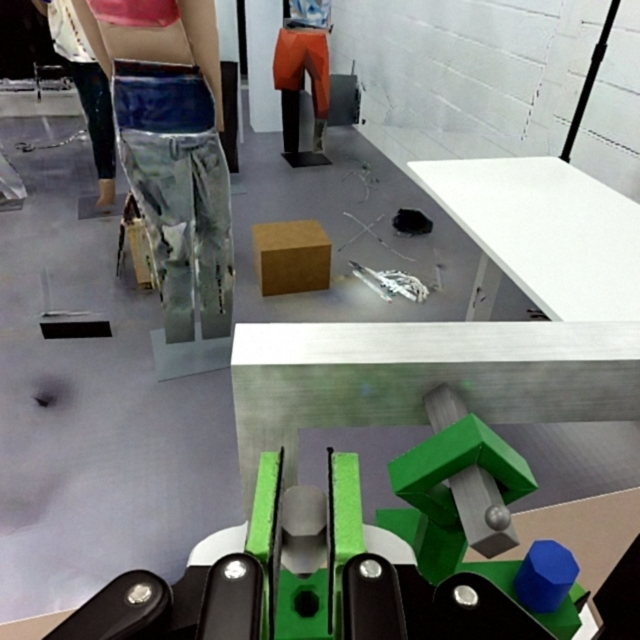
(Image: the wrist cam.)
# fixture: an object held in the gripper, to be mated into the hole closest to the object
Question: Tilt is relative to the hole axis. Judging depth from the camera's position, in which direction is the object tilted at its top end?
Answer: Toward the camera's position

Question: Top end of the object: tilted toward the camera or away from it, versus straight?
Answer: Toward

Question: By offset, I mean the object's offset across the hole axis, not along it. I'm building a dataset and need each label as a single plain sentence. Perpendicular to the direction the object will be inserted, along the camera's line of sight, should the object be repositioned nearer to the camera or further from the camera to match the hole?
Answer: It should be repositioned further from the camera.

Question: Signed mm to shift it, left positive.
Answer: -2 mm

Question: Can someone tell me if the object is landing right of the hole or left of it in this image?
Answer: It's landing left of it.
